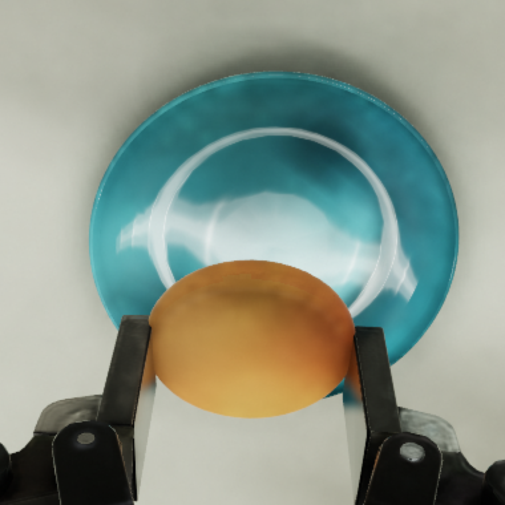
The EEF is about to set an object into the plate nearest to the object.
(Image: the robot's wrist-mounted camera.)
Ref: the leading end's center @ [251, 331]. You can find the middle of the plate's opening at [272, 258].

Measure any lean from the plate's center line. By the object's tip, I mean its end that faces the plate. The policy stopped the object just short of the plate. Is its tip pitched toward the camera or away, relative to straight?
Its tip is pitched toward the camera.
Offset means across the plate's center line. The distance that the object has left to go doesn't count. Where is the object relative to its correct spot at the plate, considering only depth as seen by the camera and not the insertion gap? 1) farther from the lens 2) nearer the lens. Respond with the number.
2
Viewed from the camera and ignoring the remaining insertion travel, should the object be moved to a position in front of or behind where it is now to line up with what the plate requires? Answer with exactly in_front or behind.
behind
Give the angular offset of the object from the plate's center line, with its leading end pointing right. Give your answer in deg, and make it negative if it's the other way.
0
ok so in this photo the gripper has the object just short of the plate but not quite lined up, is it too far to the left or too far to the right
too far to the left
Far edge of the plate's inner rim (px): [269, 401]
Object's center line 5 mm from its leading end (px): [250, 347]
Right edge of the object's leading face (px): [351, 333]
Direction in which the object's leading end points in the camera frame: [0.00, -0.71, 0.71]
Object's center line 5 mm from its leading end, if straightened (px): [250, 343]
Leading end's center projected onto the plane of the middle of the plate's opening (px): [254, 254]
